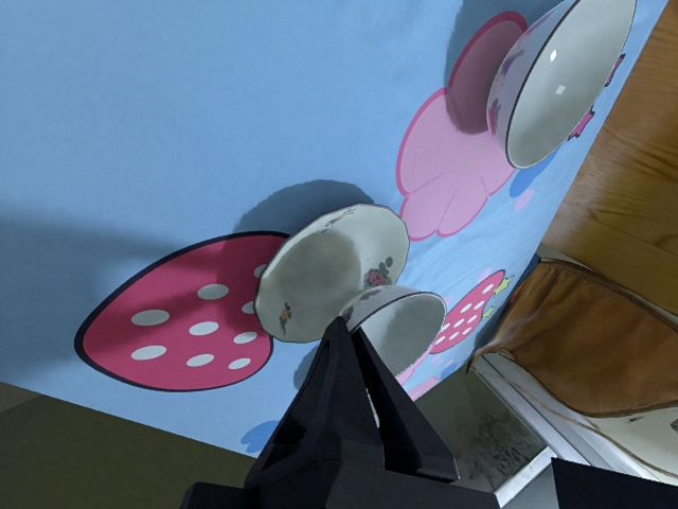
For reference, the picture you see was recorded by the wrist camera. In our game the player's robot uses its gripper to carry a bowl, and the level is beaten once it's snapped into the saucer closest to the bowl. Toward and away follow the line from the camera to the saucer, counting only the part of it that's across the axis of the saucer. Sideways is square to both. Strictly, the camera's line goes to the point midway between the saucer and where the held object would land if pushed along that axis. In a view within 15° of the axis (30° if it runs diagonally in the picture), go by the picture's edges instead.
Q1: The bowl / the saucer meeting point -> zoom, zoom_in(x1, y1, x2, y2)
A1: zoom_in(200, 70, 520, 390)
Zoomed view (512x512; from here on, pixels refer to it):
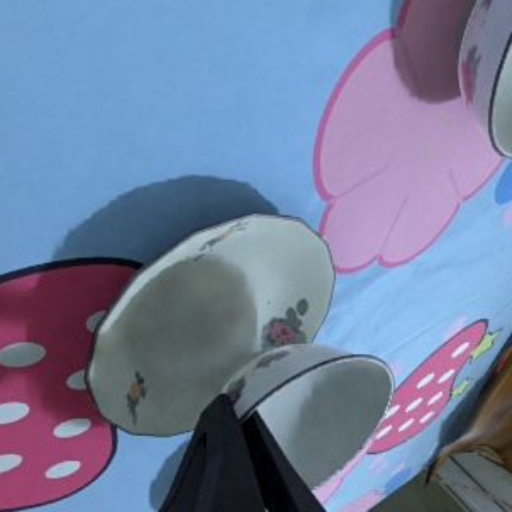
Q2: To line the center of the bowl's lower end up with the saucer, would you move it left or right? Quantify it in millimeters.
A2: 0.1 mm left
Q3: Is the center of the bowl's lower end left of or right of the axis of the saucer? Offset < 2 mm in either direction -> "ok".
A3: ok
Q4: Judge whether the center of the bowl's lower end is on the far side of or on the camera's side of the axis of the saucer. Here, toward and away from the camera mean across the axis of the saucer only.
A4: far side
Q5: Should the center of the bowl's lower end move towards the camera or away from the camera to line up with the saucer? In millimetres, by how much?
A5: 31.5 mm towards
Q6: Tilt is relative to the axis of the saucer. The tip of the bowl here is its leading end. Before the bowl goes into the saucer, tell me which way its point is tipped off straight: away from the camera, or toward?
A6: Away
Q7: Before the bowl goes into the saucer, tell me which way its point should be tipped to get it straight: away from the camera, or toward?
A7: Toward
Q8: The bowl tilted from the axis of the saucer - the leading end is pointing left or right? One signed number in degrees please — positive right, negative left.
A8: 1
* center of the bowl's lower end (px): (258, 381)
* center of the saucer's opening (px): (226, 341)
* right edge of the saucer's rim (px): (330, 259)
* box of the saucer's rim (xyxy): [91, 219, 331, 434]
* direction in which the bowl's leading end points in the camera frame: [-0.44, -0.53, 0.73]
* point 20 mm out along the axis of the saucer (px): (252, 374)
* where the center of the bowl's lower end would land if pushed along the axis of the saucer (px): (251, 372)
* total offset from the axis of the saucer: 31.5 mm
